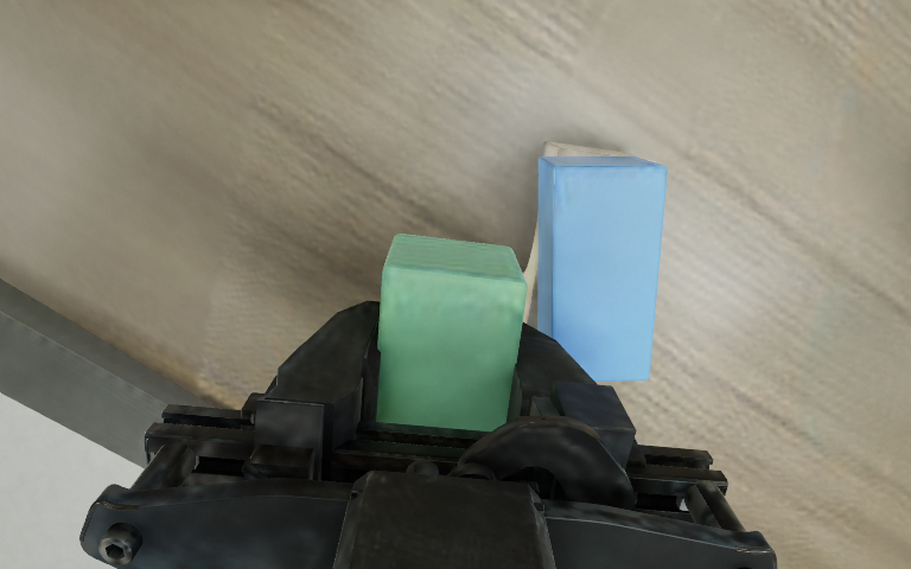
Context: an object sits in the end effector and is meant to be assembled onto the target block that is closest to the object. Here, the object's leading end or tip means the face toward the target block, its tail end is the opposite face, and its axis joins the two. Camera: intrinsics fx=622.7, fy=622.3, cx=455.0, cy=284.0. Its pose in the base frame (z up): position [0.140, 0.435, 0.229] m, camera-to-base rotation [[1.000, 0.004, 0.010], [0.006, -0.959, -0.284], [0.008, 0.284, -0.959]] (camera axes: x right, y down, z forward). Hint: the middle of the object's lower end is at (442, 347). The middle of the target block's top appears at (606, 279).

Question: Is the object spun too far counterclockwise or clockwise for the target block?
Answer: Clockwise
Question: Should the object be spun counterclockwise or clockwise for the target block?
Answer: Counterclockwise
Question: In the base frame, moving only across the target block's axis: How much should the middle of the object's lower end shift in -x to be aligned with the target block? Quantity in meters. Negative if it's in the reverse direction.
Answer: -0.0422
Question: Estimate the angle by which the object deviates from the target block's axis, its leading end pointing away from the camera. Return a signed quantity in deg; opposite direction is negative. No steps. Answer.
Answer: -1
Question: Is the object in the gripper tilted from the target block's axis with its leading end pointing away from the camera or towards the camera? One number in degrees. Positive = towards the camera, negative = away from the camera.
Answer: +1
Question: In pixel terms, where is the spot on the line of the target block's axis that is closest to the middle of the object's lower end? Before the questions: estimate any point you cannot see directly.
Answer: (612, 285)
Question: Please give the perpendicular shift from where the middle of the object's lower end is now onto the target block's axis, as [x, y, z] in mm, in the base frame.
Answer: [42.2, 16.7, 0.0]
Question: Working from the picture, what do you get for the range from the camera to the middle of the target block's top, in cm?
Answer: 16.5 cm
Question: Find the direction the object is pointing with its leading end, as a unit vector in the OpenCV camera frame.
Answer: [-0.02, -0.30, 0.95]
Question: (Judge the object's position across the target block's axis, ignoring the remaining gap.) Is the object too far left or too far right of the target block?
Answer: left
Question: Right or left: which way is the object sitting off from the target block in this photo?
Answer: left
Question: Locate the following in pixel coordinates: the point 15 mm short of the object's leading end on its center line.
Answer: (442, 373)
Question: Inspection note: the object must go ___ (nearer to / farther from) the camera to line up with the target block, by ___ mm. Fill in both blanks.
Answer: Nearer to, 1.0 mm
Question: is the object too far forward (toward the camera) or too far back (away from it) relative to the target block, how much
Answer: too far back, 1.0 mm
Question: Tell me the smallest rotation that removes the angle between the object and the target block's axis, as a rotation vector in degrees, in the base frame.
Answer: [-1, 0, 0]
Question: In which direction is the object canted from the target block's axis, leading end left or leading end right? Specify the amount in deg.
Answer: 0°
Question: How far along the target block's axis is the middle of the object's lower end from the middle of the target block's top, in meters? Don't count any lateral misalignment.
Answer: 0.0056 m
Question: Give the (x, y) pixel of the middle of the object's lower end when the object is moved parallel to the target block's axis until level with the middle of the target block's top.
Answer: (442, 339)
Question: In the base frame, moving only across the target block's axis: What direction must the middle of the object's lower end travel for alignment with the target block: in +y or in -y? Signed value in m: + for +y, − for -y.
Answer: +0.0167
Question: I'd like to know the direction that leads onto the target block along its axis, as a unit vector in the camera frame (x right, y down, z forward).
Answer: [-0.01, -0.28, 0.96]
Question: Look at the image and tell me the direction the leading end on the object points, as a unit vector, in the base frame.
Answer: [-0.01, 0.02, -1.00]
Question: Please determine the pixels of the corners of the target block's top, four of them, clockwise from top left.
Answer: (553, 166), (669, 162), (654, 381), (550, 385)
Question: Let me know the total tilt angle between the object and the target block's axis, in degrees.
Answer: 1
